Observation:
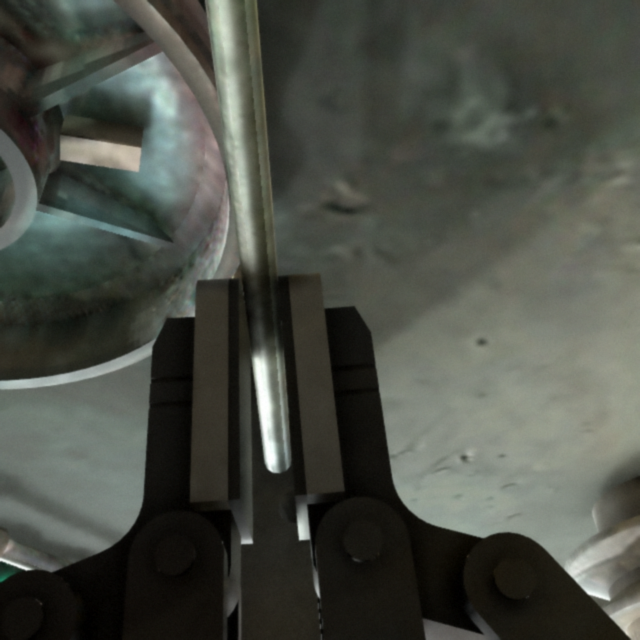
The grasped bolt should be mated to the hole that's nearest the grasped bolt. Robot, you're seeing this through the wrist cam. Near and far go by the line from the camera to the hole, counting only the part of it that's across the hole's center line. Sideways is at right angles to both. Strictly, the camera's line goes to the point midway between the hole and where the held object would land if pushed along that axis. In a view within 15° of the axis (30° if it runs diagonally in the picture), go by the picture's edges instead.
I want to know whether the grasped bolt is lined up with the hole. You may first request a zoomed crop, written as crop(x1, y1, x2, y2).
crop(170, 350, 390, 570)
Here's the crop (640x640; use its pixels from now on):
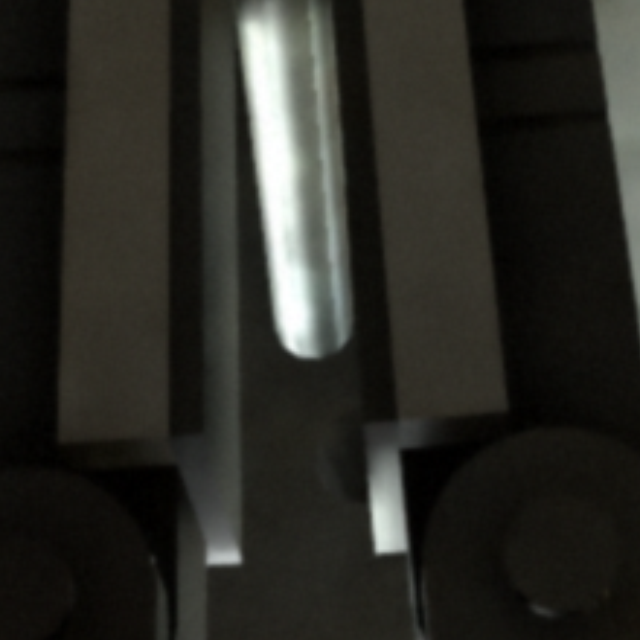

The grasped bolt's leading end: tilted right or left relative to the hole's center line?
Left

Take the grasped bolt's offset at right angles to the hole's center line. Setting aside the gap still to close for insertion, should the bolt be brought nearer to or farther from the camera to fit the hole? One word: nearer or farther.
nearer

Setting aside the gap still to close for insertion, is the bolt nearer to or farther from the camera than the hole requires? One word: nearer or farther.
farther

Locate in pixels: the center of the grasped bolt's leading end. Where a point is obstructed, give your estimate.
(314, 324)

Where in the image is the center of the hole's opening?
(366, 453)

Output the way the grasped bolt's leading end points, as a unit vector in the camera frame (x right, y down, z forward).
[0.01, 0.64, 0.77]

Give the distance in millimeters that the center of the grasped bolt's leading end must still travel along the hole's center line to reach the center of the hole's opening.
19.8 mm

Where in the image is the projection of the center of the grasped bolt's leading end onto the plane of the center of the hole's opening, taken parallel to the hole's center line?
(364, 436)
